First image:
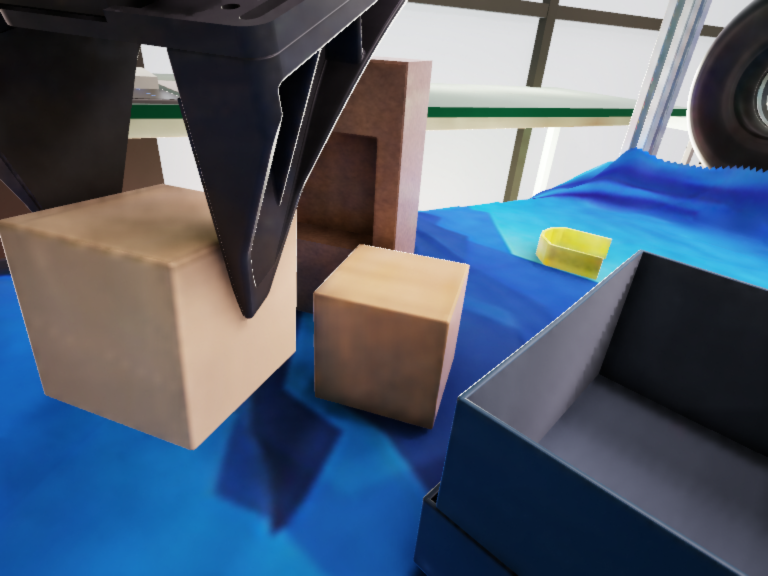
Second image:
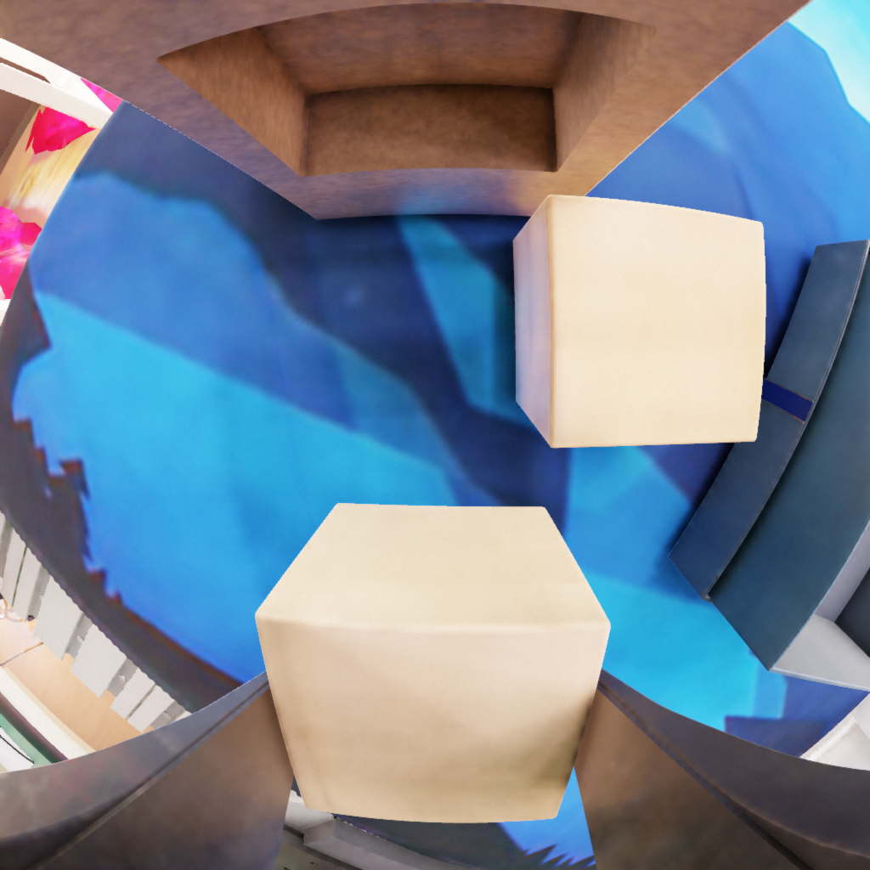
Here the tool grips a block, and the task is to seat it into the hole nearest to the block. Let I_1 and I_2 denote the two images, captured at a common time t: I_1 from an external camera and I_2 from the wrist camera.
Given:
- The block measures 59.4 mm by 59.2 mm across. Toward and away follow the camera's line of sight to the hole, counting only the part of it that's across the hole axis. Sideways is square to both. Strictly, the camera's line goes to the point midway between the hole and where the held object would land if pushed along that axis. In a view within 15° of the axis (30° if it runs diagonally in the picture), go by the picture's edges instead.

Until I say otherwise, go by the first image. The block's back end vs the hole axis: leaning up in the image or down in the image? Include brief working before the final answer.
Leading end at [231, 269]
50 mm back along its center line: [126, 325]
If it were straight, that would be at [129, 335]
The difference has a component of 10.6 px up in the image
At about 3.41 px/mm, that's 10.6 / 3.41 = 3.1 mm
Its back end leans asin(3.1 / 50) = 4° that way, so its leading end points down in the image
Answer: up
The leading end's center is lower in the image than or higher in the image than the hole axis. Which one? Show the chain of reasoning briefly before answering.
Leading end at [231, 269], hole at [320, 190]
Gap along the axis ≈ 85.8 mm
Pushed straight in, it lands at [326, 207]
Its miss has a component of 17.6 px down in the image
Scale that way ≈ 1.86 px/mm
Offset = 17.6 / 1.86 = 9.5 mm
Answer: lower
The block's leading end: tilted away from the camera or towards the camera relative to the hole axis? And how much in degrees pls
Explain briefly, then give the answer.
Leading end at [231, 269]
50 mm back along its center line: [126, 325]
If it were straight, that would be at [129, 335]
The difference has a component of 4.1 px towards the camera
At about 1.96 px/mm, that's 4.1 / 1.96 = 2.1 mm
Its back end leans asin(2.1 / 50) = 2° that way, so its leading end points away from the camera
Answer: away, 2°
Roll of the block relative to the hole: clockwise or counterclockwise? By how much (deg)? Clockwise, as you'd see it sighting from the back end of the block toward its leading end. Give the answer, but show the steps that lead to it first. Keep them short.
Across its leading end, its midline runs from [226, 195] to [234, 333]
Matched to the hole, that would run from [226, 195] to [235, 334]
So it's rolled about 0°
Answer: 0°
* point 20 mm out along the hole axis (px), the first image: [303, 200]
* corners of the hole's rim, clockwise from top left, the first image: [266, 123], [377, 137], [372, 253], [273, 234]
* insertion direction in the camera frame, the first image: [0.34, -0.44, 0.83]
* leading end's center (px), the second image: [436, 549]
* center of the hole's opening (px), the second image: [415, 112]
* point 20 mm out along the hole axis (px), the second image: [414, 216]
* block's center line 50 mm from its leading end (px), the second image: [434, 714]
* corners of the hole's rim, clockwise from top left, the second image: [152, 58], [661, 28], [556, 172], [300, 177]
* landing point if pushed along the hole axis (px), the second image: [437, 131]
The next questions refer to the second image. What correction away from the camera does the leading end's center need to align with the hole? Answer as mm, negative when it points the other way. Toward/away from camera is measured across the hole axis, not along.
-8.8
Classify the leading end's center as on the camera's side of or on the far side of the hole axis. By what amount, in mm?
far side, 8.8 mm
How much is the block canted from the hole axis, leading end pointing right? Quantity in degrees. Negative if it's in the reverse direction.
0
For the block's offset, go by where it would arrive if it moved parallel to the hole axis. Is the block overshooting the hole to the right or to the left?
right
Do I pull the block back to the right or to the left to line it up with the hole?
left
